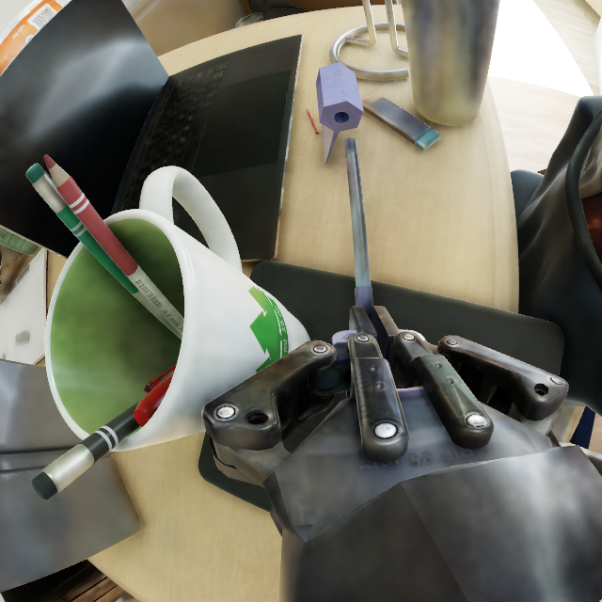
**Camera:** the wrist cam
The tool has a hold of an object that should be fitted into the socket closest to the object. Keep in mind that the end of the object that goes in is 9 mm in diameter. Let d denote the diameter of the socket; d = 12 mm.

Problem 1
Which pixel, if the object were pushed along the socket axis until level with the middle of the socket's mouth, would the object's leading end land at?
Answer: [346, 119]

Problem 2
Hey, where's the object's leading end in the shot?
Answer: [350, 140]

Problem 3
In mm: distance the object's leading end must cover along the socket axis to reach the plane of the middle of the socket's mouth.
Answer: 23.5 mm

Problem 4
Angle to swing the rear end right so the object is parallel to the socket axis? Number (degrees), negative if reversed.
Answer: 1

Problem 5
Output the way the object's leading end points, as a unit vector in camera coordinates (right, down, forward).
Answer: [-0.01, -0.98, 0.22]

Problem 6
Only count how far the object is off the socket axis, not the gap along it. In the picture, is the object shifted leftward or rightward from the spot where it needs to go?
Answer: It's shifted rightward.

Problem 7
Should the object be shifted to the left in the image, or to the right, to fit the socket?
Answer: It should be shifted to the left.

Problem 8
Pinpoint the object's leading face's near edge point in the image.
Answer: [349, 136]

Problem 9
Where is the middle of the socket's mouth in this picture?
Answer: [341, 117]

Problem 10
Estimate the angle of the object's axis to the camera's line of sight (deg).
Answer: 48 degrees

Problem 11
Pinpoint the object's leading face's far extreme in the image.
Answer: [350, 144]

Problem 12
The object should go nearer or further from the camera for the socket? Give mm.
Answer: Nearer, 2.9 mm.

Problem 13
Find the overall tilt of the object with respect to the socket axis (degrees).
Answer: 1 degree
